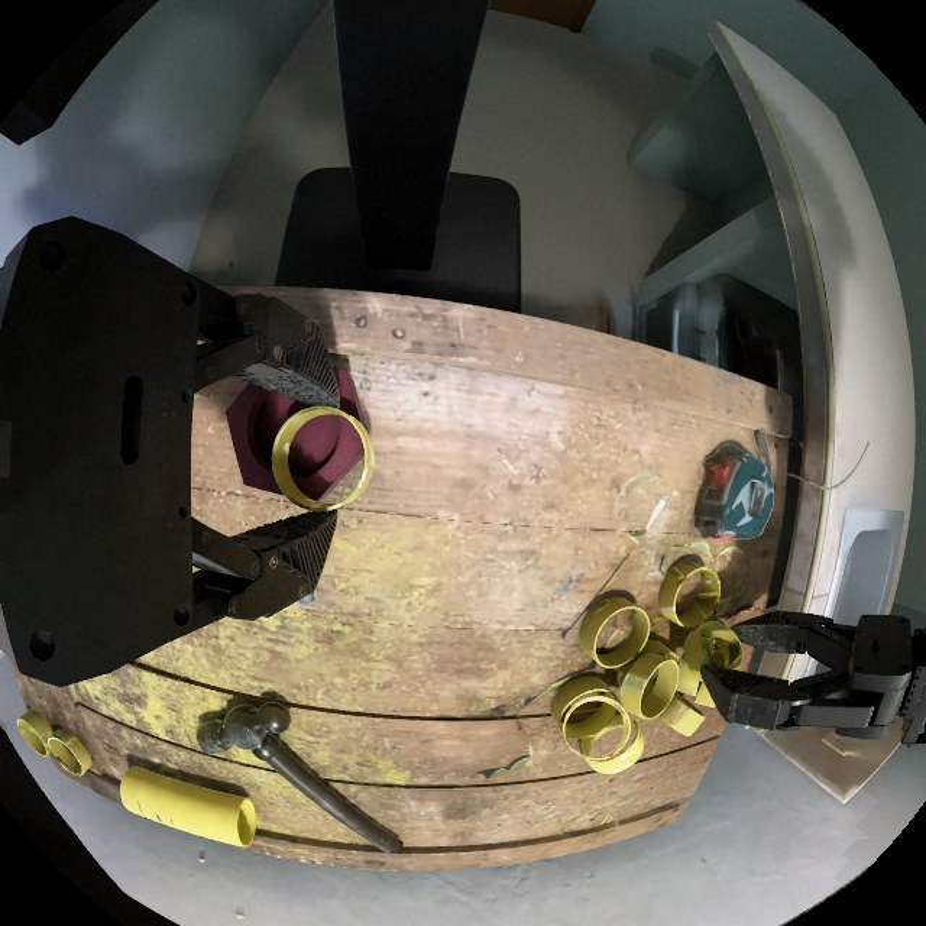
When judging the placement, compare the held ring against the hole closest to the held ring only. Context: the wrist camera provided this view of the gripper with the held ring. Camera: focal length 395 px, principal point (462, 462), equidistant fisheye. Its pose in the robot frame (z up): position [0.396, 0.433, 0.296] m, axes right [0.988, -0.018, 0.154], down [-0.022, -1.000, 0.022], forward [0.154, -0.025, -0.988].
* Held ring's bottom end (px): (328, 458)
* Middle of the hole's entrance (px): (292, 427)
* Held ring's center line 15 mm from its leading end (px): (321, 458)
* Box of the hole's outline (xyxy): [246, 376, 341, 479]
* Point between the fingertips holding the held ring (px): (332, 458)
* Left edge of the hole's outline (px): (245, 428)
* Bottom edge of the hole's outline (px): (292, 479)
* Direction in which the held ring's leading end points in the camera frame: [-0.08, 0.00, 1.00]
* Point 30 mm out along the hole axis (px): (275, 423)

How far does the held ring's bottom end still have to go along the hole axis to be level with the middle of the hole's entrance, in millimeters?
Can't tell exactly from this far: probably 0 to 18 mm. A closer look would settle it.
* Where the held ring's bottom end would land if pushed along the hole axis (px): (330, 458)
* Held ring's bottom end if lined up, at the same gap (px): (290, 427)
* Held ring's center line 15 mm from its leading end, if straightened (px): (323, 459)

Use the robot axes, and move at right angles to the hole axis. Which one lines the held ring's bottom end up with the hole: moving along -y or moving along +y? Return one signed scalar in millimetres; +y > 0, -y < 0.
17.7

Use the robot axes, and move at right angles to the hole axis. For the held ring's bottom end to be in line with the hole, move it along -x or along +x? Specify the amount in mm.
21.6 mm -x

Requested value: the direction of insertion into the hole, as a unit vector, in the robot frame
[0.00, 0.00, -1.00]

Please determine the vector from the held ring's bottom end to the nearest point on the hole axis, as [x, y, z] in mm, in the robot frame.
[-21.6, 17.7, 0.0]

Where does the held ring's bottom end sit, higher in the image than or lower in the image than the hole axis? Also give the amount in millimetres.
17.3 mm lower

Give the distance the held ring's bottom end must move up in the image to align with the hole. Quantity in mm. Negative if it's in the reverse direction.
17.3
